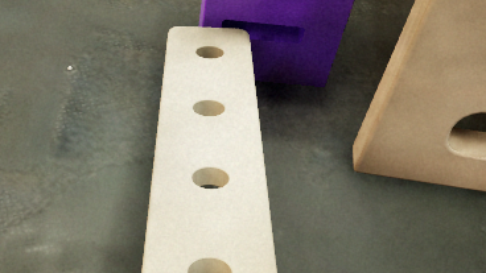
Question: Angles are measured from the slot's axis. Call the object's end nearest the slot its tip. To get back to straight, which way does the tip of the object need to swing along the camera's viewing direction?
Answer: Toward the camera
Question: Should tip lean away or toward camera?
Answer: toward
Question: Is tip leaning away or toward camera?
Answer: away
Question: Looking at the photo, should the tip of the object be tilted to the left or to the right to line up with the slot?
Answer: To the right.
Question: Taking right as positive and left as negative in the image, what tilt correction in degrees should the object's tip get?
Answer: 2°
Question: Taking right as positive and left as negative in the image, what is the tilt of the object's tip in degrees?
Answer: -2°
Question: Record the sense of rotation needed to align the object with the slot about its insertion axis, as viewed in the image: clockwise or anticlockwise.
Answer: clockwise
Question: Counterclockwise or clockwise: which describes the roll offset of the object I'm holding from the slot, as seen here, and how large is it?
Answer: Counterclockwise, 4°.
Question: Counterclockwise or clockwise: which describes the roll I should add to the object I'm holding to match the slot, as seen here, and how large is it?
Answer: Clockwise, 4°.
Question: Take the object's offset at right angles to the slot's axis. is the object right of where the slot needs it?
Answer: no
